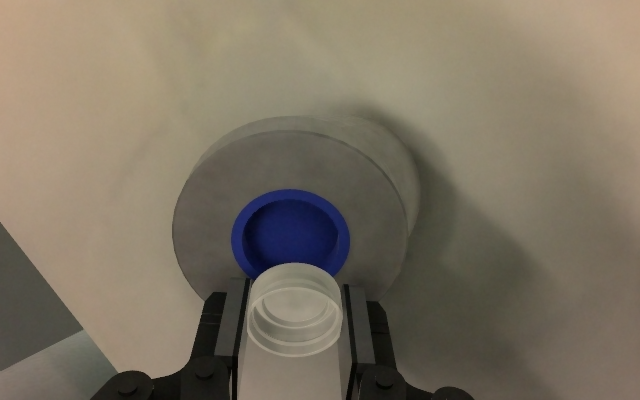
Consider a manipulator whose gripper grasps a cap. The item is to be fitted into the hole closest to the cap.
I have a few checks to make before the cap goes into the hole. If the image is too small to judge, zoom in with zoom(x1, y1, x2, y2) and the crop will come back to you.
zoom(130, 150, 380, 400)
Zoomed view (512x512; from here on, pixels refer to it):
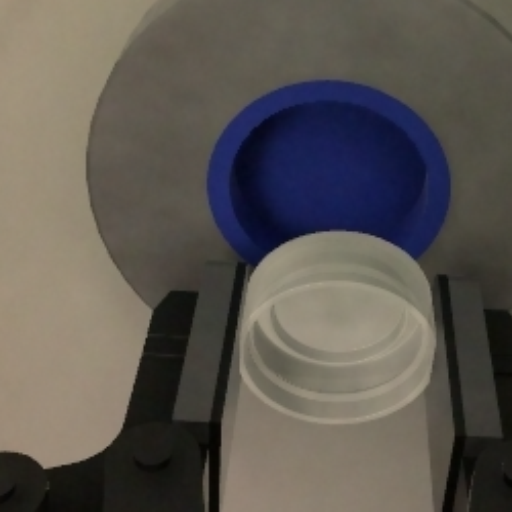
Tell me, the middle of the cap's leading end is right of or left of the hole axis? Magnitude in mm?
2.7 mm right
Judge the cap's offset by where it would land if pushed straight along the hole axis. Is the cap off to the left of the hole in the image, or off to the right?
It's off to the right.
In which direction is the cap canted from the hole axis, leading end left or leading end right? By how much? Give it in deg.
1° left
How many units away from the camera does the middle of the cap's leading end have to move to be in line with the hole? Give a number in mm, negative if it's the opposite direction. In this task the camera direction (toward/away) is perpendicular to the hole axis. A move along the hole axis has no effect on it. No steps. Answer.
-20.1
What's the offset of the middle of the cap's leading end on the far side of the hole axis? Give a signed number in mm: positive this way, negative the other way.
20.1
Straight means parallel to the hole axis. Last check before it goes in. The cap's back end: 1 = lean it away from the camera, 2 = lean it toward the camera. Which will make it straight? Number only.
2
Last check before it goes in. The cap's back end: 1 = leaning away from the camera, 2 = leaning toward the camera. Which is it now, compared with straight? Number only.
1
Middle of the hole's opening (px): [329, 190]
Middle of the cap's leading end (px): [338, 299]
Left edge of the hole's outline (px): [229, 184]
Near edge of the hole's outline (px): [334, 101]
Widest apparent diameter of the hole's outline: 200 px
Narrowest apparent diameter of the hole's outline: 171 px
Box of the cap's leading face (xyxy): [245, 228, 431, 364]
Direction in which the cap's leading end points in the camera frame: [-0.02, -0.55, 0.83]
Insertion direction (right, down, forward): [-0.01, -0.44, 0.90]
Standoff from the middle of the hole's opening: 2.0 mm
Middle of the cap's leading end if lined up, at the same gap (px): [328, 196]
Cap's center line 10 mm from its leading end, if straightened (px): [336, 336]
